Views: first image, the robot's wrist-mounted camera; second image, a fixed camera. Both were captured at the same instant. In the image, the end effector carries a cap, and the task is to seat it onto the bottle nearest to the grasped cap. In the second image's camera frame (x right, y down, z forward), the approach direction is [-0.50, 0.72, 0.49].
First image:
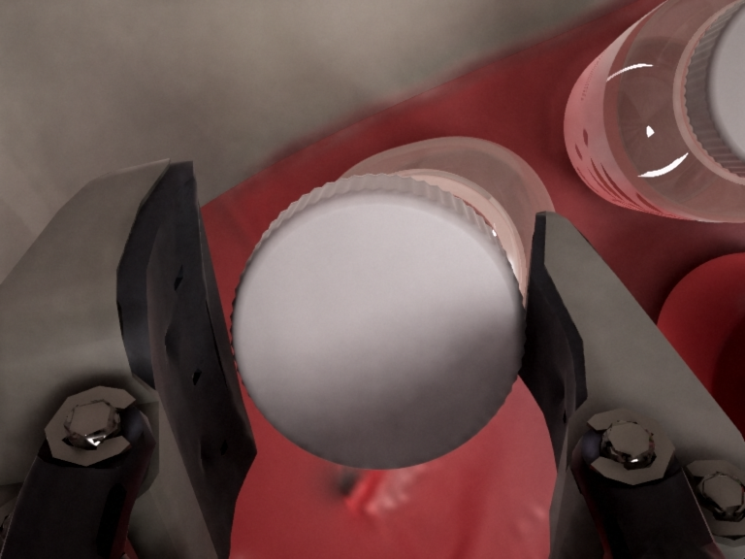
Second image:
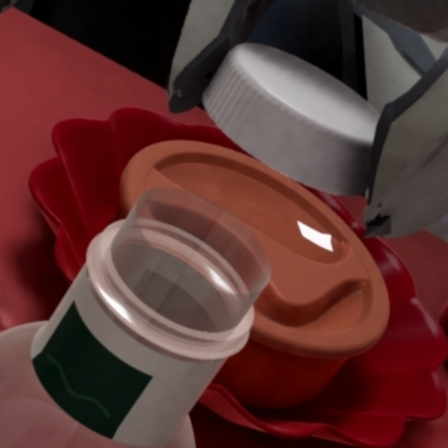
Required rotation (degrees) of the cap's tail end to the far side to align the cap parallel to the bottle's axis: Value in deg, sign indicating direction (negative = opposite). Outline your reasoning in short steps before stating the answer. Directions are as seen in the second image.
Leading end at (284, 142)
10 mm back along its center line: (307, 104)
If it were straight, that would be at (308, 108)
The difference has a component of 3.0 px to the far side
At about 1.94 px/mm, that's 3.0 / 1.94 = 1.5 mm
Its tail end leans asin(1.5 / 10) = 9° that way, so its leading end points to the near side
=> -9
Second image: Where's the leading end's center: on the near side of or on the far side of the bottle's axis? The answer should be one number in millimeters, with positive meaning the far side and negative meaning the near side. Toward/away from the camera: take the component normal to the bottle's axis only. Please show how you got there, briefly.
Leading end at (284, 142), bottle at (178, 277)
Gap along the axis ≈ 44.2 mm
Pushed straight on, it lands at (187, 286)
Its miss has a component of 2.1 px to the near side
Scale that way ≈ 2.27 px/mm
Offset = 2.1 / 2.27 = 0.9 mm
=> -0.9
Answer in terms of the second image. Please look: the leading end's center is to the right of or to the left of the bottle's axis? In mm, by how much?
Right, 2.8 mm
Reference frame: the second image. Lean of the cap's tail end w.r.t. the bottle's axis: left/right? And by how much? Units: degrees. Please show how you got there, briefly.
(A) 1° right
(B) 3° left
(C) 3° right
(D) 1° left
Leading end at (284, 142)
10 mm back along its center line: (307, 104)
If it were straight, that would be at (308, 108)
The difference has a component of 2.6 px left
At about 4.65 px/mm, that's 2.6 / 4.65 = 0.6 mm
Its tail end leans asin(0.6 / 10) = 3° that way, so its leading end points right
=> B
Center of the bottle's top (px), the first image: (419, 276)
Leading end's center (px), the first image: (379, 310)
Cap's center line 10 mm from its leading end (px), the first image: (377, 331)
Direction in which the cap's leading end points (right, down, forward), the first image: [0.03, -0.26, 0.97]
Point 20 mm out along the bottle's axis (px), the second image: (220, 214)
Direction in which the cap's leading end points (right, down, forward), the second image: [-0.48, 0.80, 0.35]
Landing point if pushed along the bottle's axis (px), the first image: (404, 275)
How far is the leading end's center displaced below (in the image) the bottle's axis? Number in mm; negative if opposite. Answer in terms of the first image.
-0.2
